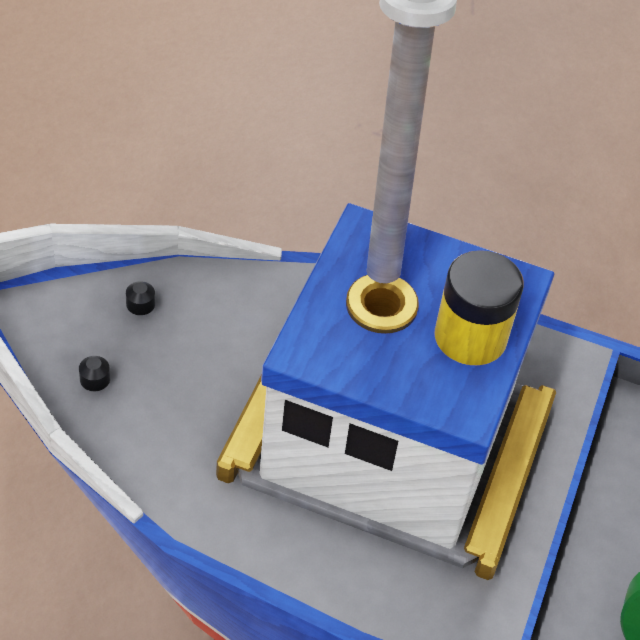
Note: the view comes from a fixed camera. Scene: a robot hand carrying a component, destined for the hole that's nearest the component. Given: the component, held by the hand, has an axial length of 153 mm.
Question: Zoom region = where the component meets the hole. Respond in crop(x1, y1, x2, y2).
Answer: crop(320, 170, 490, 340)
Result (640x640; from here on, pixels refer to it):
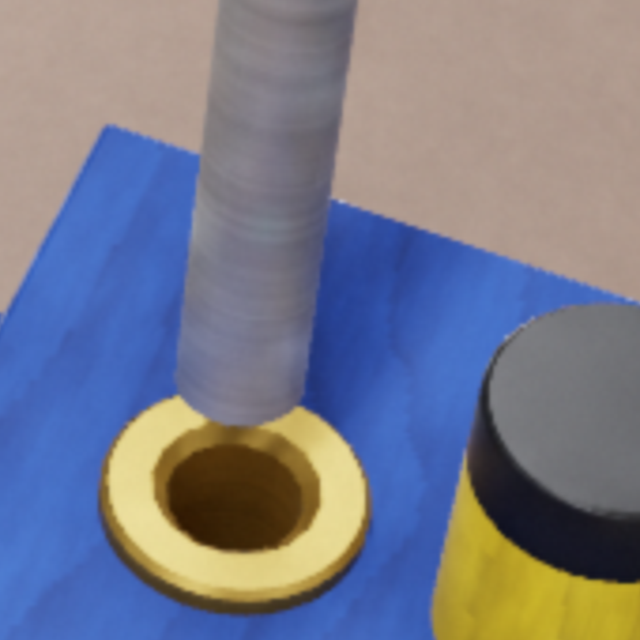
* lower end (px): [236, 403]
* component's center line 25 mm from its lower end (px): [276, 89]
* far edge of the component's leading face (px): [243, 363]
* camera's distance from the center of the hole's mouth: 32.9 cm
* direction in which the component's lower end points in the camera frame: [-0.06, 0.71, 0.70]
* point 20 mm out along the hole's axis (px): [274, 274]
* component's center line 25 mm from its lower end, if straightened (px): [284, 126]
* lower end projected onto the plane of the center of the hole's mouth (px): [228, 449]

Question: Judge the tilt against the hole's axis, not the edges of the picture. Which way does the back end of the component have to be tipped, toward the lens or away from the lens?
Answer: Toward the lens

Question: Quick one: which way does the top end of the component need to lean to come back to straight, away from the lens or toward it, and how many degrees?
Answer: Toward the lens, 7.0°

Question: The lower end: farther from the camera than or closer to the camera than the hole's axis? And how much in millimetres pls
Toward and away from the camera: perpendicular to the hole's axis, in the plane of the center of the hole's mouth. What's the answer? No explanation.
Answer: farther, 3 mm

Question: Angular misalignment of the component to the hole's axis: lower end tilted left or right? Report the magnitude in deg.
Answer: right, 1.8°

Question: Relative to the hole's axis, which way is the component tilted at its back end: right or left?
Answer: left
